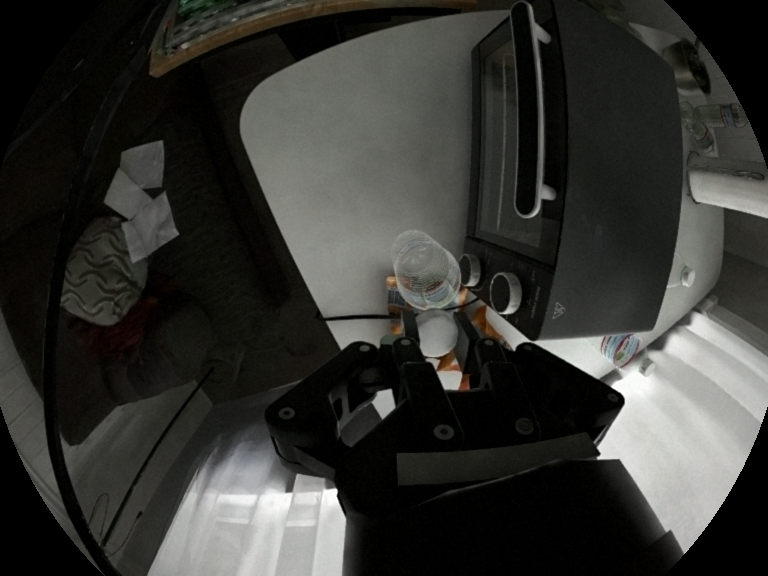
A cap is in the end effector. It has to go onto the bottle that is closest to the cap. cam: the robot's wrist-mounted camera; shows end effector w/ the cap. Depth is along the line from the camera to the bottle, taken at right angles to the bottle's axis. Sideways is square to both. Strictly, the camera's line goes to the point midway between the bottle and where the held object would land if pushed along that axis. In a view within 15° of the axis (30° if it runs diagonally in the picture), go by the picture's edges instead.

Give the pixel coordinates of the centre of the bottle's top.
(436, 290)
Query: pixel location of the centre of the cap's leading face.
(433, 328)
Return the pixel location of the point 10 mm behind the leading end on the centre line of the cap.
(435, 337)
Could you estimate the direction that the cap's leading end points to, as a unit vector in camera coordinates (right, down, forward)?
[0.00, -0.34, 0.94]
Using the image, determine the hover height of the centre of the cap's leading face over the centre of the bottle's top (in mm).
69
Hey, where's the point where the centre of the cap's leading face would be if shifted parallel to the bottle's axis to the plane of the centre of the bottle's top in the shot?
(417, 290)
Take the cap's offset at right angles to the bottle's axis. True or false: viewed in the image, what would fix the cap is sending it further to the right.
True
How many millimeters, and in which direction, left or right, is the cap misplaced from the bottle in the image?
14 mm, left
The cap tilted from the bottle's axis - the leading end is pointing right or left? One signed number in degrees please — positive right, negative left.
1
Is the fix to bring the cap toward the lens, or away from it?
Away from the lens, 8 mm.
